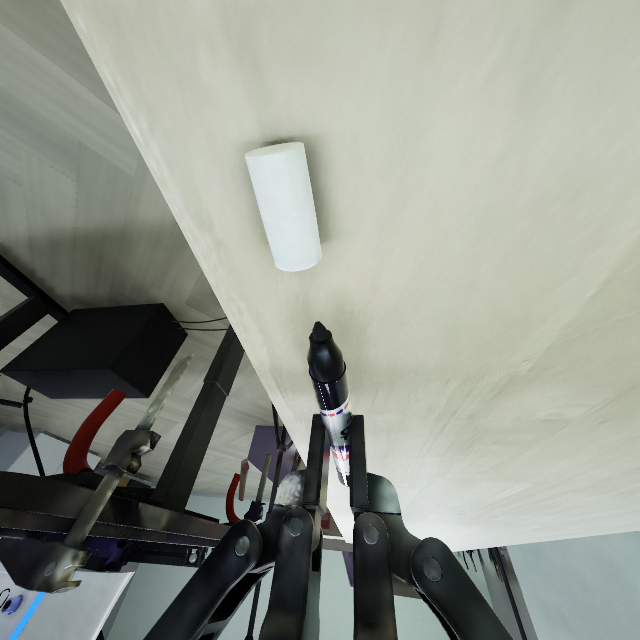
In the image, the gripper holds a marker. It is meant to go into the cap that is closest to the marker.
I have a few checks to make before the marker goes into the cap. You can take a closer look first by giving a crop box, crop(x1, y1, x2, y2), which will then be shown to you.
crop(230, 220, 410, 400)
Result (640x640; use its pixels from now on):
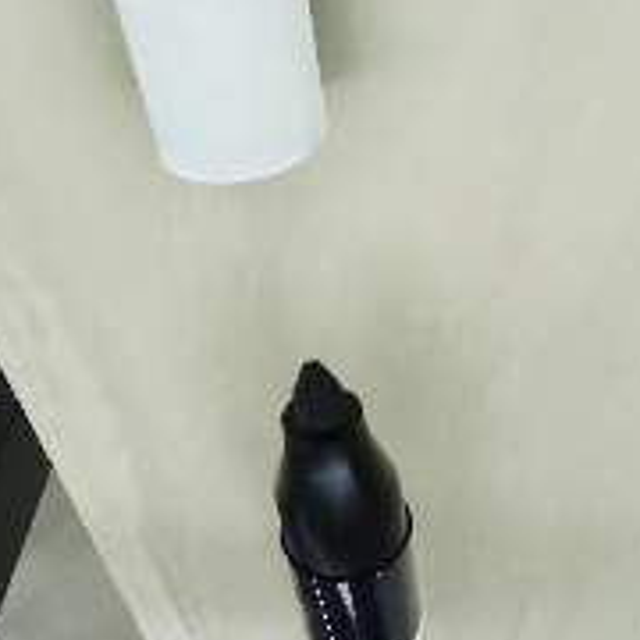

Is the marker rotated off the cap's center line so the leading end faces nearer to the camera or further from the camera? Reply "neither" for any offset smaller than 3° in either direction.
Further

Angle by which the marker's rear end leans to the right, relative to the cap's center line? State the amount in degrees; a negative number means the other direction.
0.3

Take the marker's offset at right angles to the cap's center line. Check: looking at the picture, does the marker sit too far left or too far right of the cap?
Too far right

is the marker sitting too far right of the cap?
yes

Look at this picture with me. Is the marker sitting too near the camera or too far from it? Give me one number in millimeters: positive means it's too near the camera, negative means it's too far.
+10 mm

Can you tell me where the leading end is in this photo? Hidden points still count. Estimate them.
(311, 363)

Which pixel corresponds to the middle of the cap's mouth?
(243, 136)

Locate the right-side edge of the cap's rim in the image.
(323, 119)

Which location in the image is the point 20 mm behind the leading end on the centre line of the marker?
(340, 505)

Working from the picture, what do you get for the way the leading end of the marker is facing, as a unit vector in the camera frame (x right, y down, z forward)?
[-0.15, -0.77, -0.62]

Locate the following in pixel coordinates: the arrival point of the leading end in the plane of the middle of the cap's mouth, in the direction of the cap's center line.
(277, 193)

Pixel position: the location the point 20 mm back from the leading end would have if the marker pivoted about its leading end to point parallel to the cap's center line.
(337, 494)
